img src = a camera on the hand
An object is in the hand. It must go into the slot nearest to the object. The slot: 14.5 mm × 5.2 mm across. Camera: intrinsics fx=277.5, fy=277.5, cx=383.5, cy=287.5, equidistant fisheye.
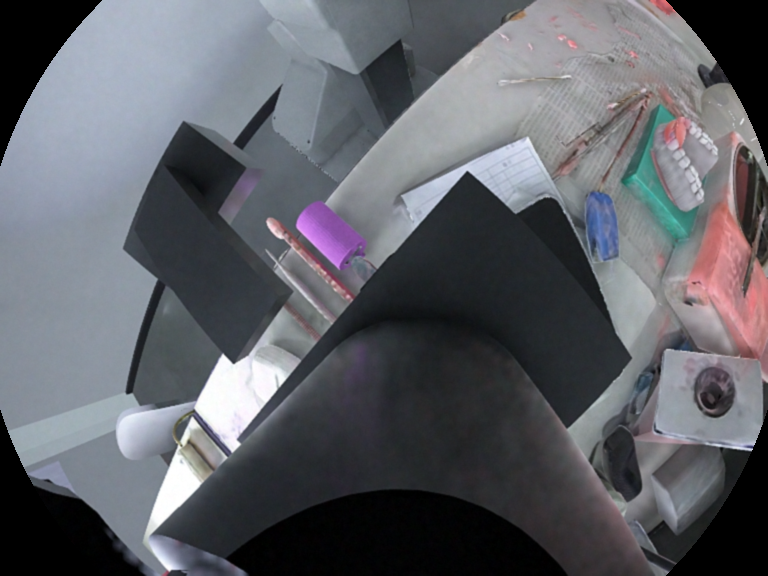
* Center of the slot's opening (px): (353, 255)
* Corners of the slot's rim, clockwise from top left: (359, 246), (361, 247), (347, 264), (344, 264)
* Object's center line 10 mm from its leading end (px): (364, 269)
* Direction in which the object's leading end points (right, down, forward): [-0.72, -0.68, 0.14]
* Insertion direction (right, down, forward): [-0.72, -0.68, 0.13]
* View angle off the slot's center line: 73°
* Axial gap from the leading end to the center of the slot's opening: 2.5 mm
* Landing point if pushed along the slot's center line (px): (349, 255)
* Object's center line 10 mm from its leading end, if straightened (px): (364, 269)
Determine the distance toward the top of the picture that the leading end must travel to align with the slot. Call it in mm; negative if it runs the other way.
1.6
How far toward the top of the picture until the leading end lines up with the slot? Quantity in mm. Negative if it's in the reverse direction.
1.6
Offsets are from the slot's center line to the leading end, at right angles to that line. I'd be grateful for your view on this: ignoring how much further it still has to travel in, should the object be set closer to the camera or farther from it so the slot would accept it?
farther
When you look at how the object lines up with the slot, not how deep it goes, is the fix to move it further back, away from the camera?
Yes
